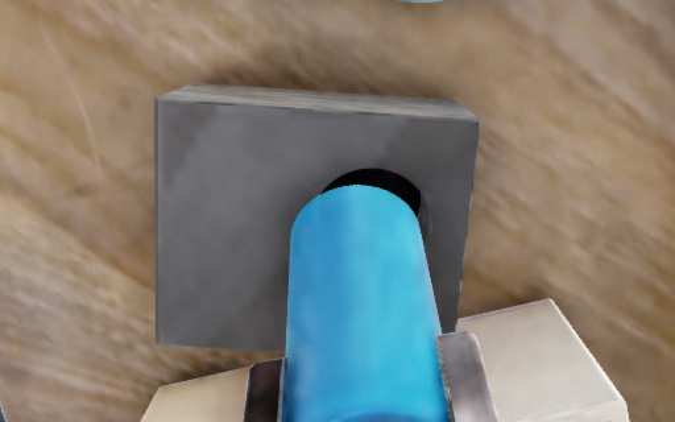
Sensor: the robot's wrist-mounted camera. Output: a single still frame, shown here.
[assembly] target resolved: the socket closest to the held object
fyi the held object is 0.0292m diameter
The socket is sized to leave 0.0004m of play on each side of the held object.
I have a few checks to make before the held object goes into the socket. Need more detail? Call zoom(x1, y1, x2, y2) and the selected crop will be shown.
zoom(170, 12, 580, 422)
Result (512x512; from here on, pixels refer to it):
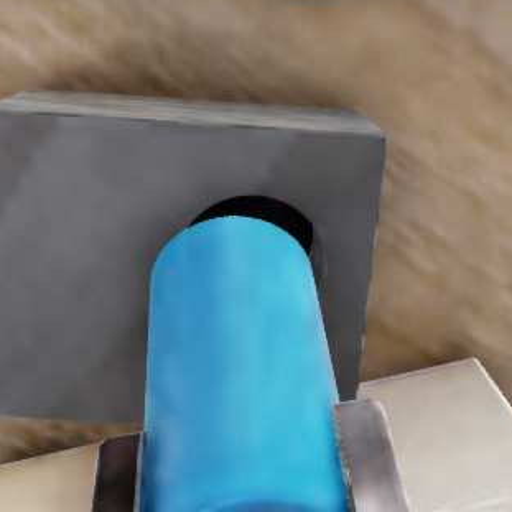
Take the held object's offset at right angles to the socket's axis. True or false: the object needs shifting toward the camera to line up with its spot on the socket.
False
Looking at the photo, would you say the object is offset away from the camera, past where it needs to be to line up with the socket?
No
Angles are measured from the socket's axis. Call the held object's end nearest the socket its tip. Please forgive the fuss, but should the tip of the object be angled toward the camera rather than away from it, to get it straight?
No
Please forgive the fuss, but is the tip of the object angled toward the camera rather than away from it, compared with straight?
Yes
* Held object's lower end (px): [231, 282]
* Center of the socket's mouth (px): [250, 269]
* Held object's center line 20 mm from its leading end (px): [237, 357]
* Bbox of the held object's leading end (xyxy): [150, 214, 311, 342]
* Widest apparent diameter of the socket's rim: 153 px
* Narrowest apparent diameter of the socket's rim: 145 px
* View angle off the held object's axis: 37.8°
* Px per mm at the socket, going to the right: 5.1
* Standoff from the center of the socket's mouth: 13 mm
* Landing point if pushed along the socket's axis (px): [230, 262]
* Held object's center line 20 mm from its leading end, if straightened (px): [232, 319]
